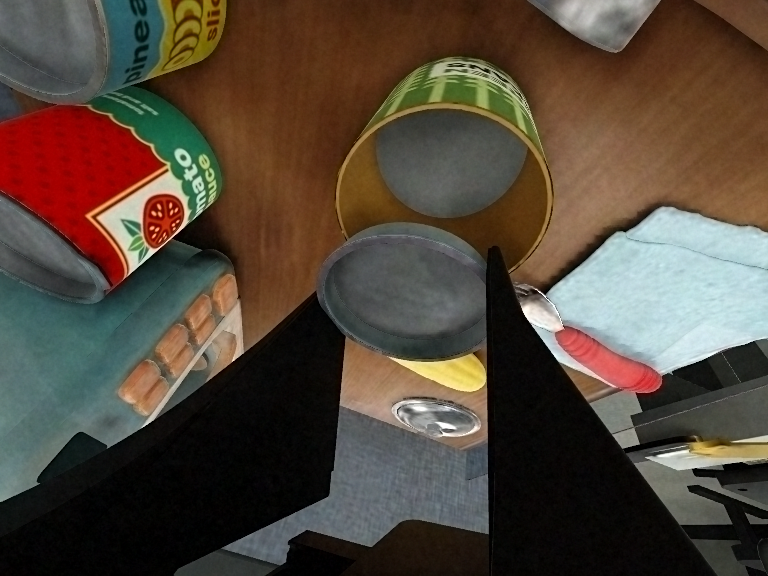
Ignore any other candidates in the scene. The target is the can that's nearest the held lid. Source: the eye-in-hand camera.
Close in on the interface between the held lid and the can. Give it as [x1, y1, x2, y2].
[290, 0, 700, 410]
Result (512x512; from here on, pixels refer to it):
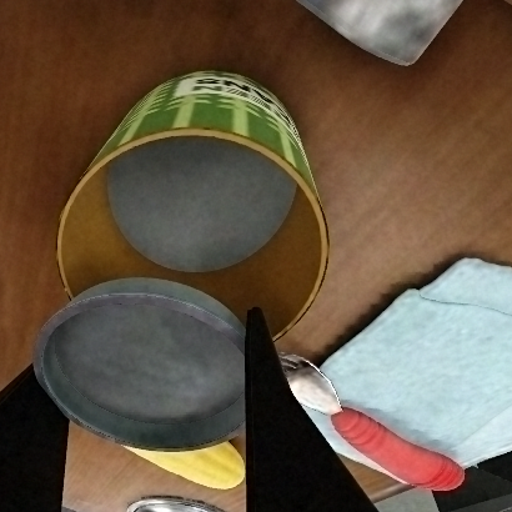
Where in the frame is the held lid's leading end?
(149, 361)
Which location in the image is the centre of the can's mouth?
(180, 275)
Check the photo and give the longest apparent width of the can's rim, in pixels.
261 px
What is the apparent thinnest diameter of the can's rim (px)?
225 px
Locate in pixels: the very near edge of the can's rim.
(211, 135)
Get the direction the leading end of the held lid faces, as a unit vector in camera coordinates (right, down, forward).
[0.21, -0.71, 0.67]
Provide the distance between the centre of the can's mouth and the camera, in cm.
9.3 cm
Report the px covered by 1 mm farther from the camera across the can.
3.6
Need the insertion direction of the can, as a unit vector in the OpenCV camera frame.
[0.21, -0.71, 0.67]
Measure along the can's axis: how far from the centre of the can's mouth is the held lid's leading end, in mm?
2.8 mm
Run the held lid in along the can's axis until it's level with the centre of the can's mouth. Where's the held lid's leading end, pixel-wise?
(150, 355)
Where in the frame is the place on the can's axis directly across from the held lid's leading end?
(179, 282)
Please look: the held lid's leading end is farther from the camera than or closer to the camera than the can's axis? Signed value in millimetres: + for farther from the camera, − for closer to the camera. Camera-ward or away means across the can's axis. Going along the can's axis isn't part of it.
29.0
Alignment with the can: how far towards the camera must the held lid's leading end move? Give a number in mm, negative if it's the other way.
29.0
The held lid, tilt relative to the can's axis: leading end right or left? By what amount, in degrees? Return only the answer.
0°
